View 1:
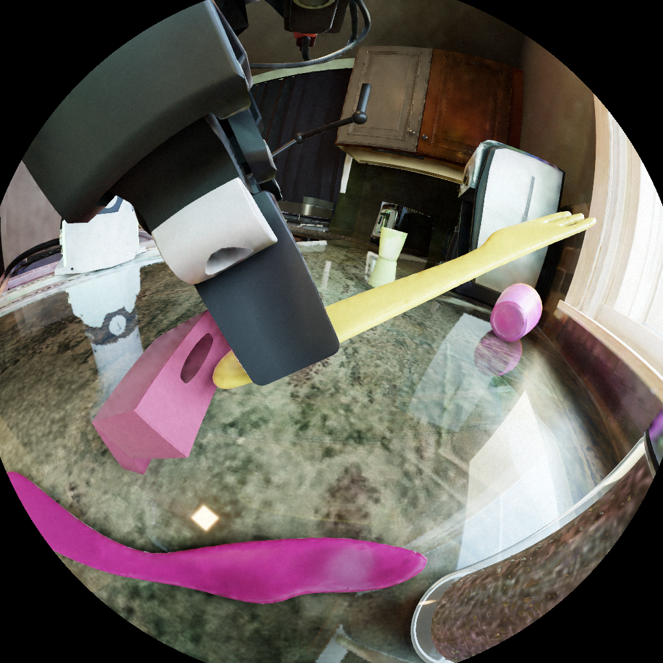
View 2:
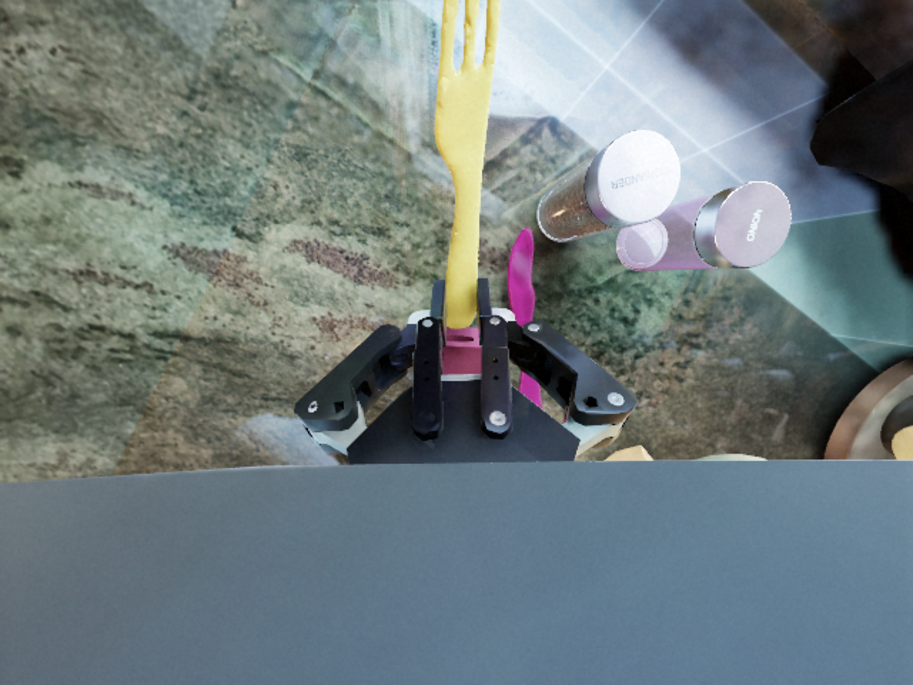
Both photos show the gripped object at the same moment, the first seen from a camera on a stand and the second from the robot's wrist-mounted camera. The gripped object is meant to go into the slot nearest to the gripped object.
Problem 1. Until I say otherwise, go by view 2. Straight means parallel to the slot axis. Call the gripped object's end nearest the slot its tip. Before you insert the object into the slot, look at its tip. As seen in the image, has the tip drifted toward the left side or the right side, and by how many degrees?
The right side, 7 degrees
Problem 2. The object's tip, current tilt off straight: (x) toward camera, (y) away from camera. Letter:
y
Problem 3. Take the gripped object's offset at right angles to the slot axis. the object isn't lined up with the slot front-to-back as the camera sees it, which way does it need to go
forward, toward the camera
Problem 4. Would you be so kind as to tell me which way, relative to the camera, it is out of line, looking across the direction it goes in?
Away from the camera
